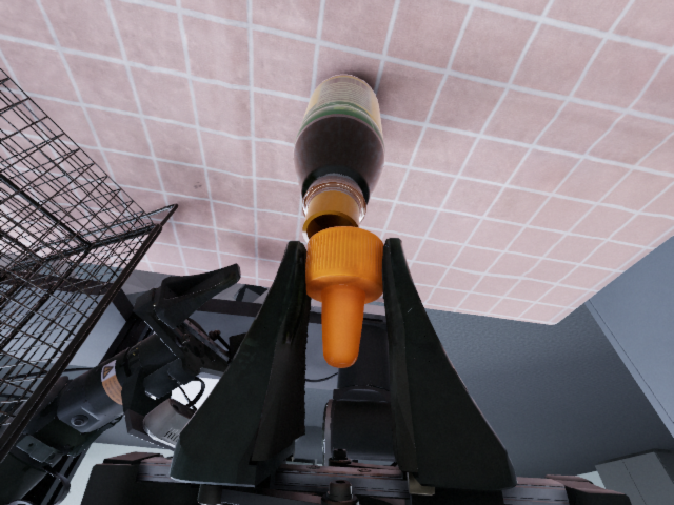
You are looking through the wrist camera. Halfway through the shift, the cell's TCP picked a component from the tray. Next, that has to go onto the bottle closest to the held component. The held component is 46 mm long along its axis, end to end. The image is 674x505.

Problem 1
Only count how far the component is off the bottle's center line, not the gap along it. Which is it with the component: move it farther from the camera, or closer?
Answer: Move it farther from the camera, 2.4 mm.

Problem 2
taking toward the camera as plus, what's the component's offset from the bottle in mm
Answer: +2.4 mm

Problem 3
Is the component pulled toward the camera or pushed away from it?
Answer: pulled

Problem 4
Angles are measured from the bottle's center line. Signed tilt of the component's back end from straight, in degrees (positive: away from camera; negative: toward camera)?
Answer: +14°

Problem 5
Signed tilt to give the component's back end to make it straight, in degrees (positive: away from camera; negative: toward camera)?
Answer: -14°

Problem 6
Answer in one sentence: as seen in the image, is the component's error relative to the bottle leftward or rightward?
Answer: Its error is rightward.

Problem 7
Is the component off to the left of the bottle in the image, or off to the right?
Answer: It's off to the right.

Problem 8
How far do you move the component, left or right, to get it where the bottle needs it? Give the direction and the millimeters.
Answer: 6.6 mm left
